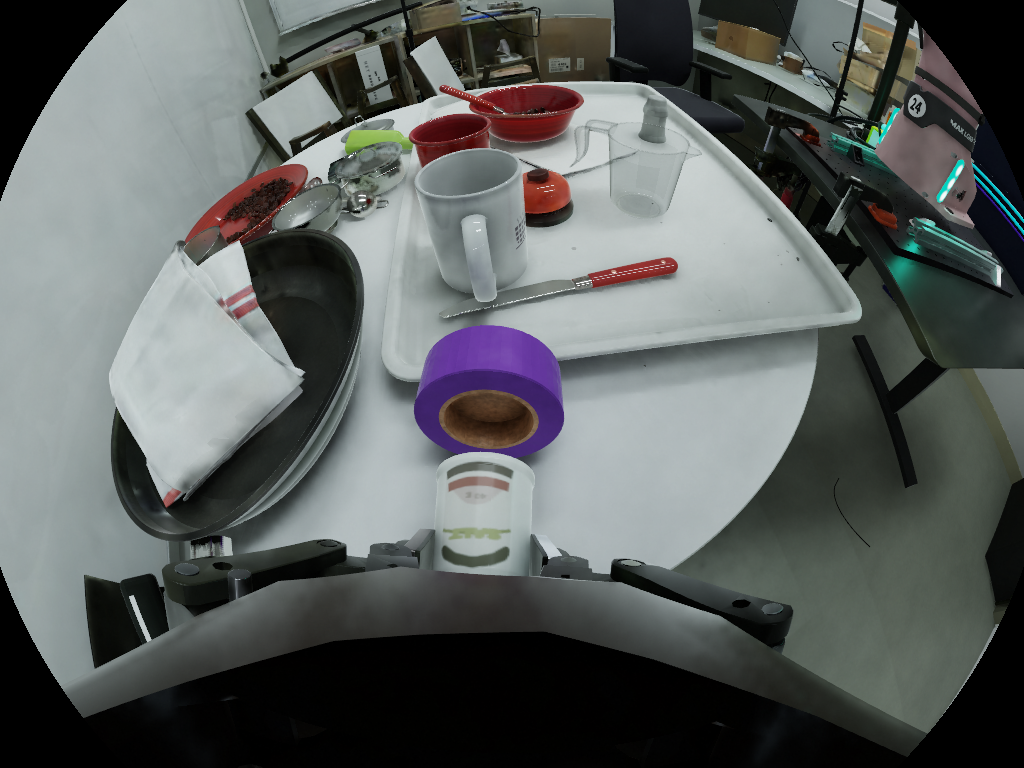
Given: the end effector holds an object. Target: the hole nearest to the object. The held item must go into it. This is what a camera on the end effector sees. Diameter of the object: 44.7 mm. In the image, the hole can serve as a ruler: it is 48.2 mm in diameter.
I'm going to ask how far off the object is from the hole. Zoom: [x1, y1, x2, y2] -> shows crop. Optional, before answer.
[380, 290, 680, 590]
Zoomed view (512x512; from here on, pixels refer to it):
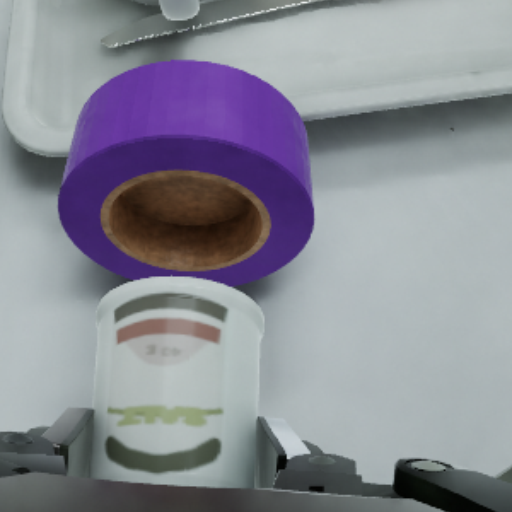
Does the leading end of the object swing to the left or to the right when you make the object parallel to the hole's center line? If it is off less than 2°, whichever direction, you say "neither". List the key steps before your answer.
Leading end at (180, 319)
30 mm back along its center line: (174, 425)
If it were straight, that would be at (173, 425)
The difference has a component of 0.9 px to the right
At about 4.12 px/mm, that's 0.9 / 4.12 = 0.2 mm
Its back end leans asin(0.2 / 30) = 0° that way
Final answer: neither
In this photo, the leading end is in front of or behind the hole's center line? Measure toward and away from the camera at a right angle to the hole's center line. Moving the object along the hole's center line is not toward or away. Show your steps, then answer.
Leading end at (180, 319), hole at (185, 226)
Gap along the axis ≈ 38.0 mm
Pushed straight in, it lands at (187, 206)
Its miss has a component of 19.7 px toward the viewer
Scale that way ≈ 1.95 px/mm
Offset = 19.7 / 1.95 = 10.1 mm
Final answer: in front
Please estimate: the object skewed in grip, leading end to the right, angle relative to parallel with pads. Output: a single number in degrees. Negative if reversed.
-1
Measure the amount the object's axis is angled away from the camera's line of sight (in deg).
61°
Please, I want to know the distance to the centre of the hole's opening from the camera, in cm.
20.0 cm
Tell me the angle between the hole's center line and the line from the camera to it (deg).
54°
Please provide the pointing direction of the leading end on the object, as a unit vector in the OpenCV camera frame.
[0.01, -0.73, 0.68]
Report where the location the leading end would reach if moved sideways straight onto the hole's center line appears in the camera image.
(177, 335)
